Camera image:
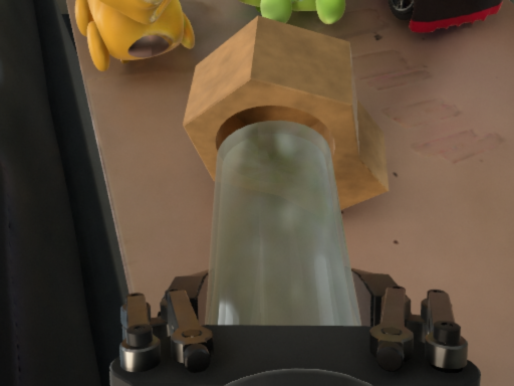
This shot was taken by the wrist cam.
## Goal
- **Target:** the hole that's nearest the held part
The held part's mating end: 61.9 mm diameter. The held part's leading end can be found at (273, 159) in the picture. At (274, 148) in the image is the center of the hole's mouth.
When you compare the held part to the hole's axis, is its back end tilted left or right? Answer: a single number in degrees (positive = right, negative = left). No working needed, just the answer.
6
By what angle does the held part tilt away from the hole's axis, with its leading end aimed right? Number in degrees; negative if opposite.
-6
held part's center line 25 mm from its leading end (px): (275, 199)
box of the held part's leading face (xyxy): [216, 120, 330, 192]
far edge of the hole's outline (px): (272, 182)
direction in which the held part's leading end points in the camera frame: [-0.02, -0.82, 0.57]
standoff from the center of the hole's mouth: 0.78 cm
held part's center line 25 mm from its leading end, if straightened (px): (270, 199)
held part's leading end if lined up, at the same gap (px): (273, 159)
